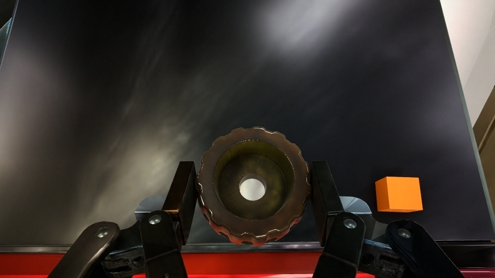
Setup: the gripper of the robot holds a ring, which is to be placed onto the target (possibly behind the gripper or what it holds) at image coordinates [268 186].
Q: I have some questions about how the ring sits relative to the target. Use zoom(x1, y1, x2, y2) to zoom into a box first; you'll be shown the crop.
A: zoom(150, 108, 320, 278)
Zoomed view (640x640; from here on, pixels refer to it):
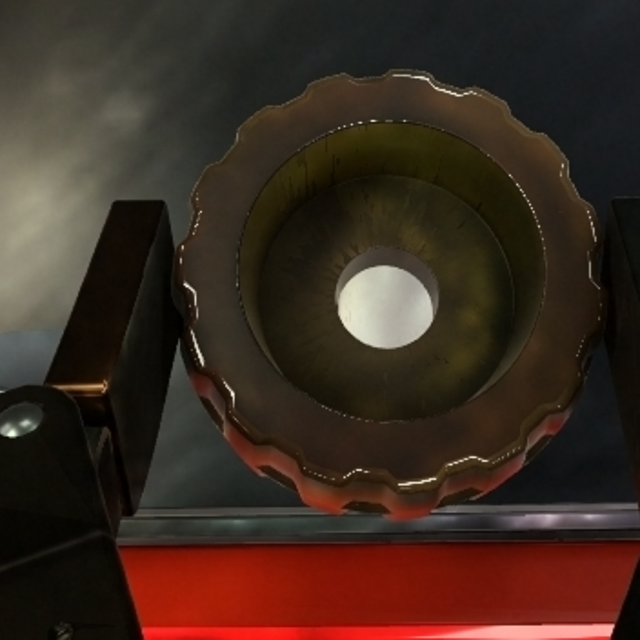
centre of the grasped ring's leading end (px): (384, 314)
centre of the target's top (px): (446, 294)
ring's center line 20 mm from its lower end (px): (388, 284)
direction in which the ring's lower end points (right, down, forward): [-0.02, 0.38, 0.93]
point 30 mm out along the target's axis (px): (459, 266)
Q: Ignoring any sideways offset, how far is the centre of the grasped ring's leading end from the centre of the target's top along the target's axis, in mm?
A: Hard to tell when looking along the axis: about 3 to 23 mm. A side view would help.
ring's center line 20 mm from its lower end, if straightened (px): (385, 297)
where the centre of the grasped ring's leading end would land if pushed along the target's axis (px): (383, 320)
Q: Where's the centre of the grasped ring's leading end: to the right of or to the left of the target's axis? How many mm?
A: left, 11 mm
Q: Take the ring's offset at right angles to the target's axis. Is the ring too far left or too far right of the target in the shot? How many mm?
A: Left, 11 mm
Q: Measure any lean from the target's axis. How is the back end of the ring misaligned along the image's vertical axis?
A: Tilted up
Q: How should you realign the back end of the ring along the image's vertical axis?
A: Tilt it down
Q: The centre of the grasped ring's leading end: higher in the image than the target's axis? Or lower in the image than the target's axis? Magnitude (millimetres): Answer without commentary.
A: lower, 4 mm
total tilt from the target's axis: 6 degrees
